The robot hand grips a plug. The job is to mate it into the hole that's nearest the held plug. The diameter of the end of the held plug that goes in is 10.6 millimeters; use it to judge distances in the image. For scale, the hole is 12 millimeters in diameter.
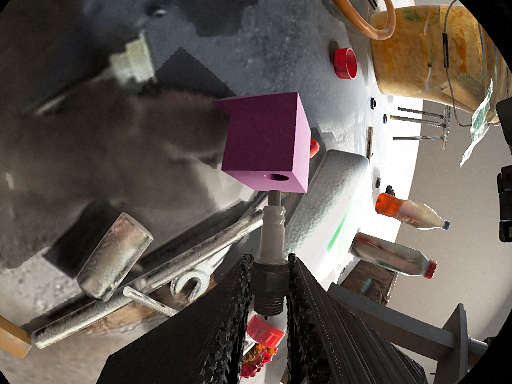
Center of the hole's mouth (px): (276, 177)
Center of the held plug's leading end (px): (274, 190)
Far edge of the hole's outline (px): (276, 180)
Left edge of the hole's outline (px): (264, 176)
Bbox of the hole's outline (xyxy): [264, 173, 289, 180]
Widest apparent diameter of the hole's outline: 25 px
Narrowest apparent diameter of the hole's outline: 7 px
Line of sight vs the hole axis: 75°
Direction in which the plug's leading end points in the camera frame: [0.05, -0.99, 0.10]
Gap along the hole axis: 7.4 mm
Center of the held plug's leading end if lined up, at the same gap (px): (275, 192)
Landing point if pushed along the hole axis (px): (276, 174)

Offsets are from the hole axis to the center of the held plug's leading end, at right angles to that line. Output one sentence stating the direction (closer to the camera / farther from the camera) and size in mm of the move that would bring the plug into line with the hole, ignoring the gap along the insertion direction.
Move it 4.6 mm farther from the camera.

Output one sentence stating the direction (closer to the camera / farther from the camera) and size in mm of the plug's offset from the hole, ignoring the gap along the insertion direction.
The plug is 4.6 mm closer to the camera.

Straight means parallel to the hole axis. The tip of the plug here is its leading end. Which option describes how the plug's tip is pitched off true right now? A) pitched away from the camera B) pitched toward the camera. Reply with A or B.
B

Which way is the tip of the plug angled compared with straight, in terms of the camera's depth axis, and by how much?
Toward the camera, 5°
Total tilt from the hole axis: 7°
